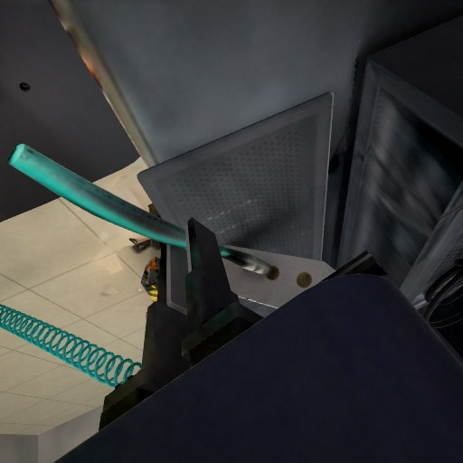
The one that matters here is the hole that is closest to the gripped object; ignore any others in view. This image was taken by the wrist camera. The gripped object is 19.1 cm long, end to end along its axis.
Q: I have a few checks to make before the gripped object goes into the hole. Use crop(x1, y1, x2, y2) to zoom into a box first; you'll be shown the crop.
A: crop(210, 220, 310, 320)
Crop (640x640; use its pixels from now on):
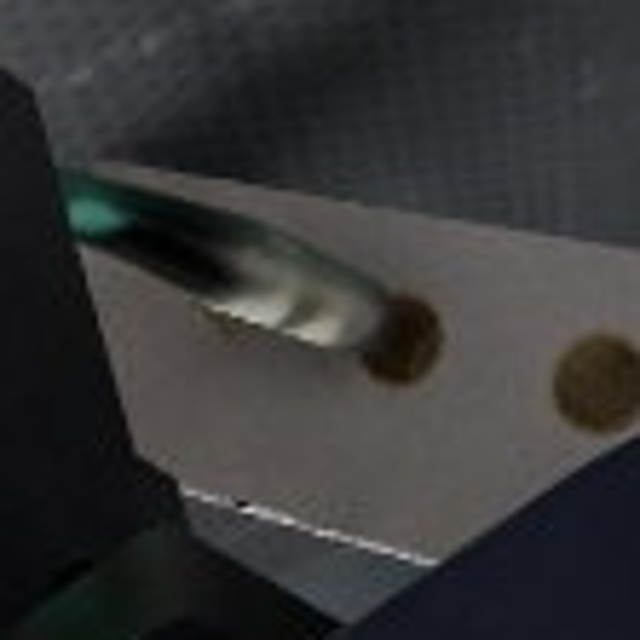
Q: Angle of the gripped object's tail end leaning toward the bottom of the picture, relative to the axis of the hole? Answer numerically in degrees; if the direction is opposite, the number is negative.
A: 2.0
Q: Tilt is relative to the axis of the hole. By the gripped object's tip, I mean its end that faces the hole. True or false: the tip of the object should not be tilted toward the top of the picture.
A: True
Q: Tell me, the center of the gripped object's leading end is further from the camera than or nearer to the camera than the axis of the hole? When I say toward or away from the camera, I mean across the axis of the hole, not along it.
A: Further
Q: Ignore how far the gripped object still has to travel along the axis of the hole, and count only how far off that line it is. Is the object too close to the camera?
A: No.
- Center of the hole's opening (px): (399,339)
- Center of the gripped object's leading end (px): (357,314)
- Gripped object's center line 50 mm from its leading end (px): (142,220)
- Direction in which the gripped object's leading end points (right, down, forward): [0.57, 0.30, 0.77]
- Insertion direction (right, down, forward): [0.56, 0.34, 0.76]
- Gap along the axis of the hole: 5.9 mm
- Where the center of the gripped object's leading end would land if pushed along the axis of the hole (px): (378,324)
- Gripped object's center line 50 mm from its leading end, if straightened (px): (145,204)
